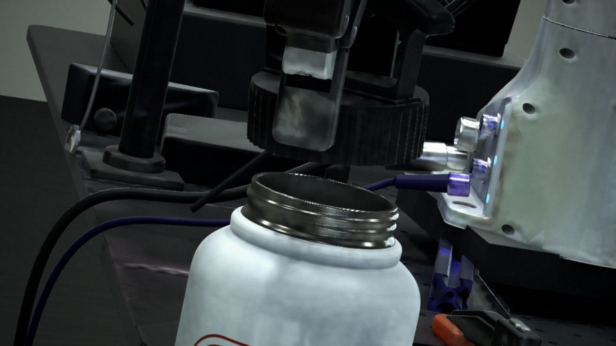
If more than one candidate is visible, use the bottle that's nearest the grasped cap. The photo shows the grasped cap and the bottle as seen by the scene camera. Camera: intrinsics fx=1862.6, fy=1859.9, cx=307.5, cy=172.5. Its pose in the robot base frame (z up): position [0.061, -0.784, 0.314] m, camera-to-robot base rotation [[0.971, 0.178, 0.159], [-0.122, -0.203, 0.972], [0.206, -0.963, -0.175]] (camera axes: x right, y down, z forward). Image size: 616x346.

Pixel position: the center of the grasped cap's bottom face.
(334, 144)

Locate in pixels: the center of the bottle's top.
(325, 191)

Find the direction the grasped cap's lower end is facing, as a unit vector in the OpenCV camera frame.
[-0.09, 0.97, 0.24]

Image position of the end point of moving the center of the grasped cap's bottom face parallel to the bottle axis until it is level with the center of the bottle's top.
(325, 188)

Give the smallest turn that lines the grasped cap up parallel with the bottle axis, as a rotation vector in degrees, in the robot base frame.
[-3, 7, 0]

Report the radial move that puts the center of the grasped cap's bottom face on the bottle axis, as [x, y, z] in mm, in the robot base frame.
[-0.5, -4.4, 0.0]

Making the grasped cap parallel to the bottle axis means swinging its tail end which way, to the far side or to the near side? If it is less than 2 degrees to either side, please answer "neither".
Far side

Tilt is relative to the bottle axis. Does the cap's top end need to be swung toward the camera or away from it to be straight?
The top end needs to be swung away from the camera.

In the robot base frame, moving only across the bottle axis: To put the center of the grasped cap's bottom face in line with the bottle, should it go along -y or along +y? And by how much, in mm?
-y, 4.4 mm

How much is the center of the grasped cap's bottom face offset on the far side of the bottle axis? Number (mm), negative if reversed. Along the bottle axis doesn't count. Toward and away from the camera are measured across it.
4.5

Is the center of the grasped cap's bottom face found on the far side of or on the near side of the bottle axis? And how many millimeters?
Far side, 4.5 mm

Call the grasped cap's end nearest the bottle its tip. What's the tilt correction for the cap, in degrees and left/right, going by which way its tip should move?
6° left

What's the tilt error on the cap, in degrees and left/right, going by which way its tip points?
6° right
